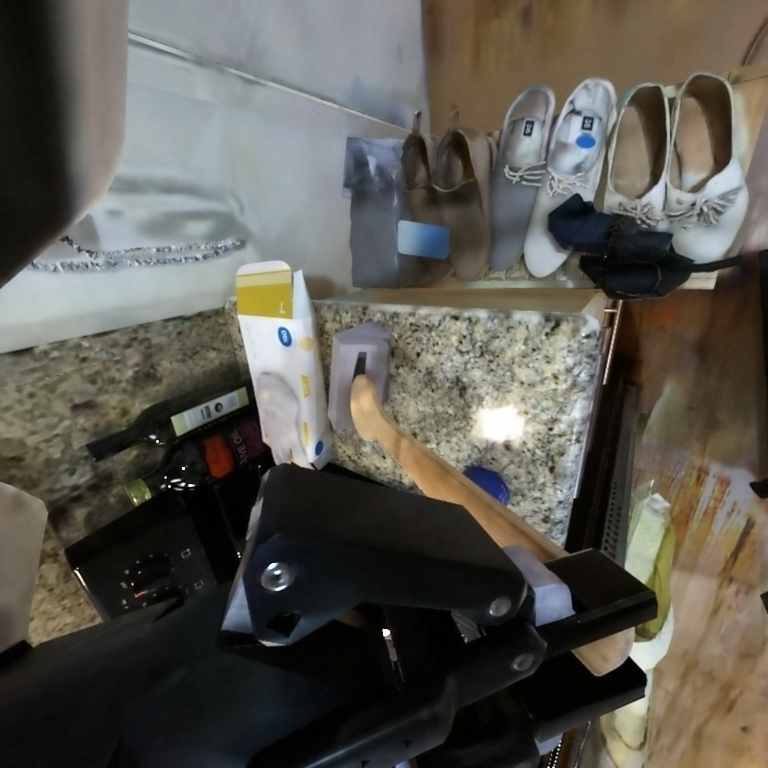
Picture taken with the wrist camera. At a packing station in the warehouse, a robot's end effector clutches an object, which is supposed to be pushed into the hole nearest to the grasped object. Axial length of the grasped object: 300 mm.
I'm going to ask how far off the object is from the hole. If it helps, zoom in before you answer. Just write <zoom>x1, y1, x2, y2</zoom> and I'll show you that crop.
<zoom>250, 290, 540, 580</zoom>
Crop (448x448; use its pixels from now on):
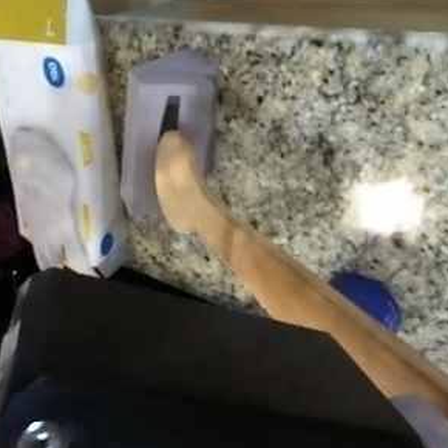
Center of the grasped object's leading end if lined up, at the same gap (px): [169, 151]
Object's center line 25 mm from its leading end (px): [167, 174]
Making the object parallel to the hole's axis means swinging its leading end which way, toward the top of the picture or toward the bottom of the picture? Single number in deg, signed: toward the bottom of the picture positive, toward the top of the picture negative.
-9
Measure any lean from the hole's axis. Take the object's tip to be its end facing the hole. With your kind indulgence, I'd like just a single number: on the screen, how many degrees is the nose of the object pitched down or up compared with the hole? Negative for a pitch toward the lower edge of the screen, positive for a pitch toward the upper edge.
-9°
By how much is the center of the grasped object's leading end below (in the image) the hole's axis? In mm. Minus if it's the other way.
9
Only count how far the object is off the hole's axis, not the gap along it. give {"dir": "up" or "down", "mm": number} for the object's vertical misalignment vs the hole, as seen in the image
{"dir": "down", "mm": 9}
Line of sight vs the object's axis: 20 deg
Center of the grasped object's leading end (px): [158, 164]
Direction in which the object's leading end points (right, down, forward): [-0.33, -0.21, 0.92]
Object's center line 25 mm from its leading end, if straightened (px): [167, 179]
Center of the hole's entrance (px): [166, 147]
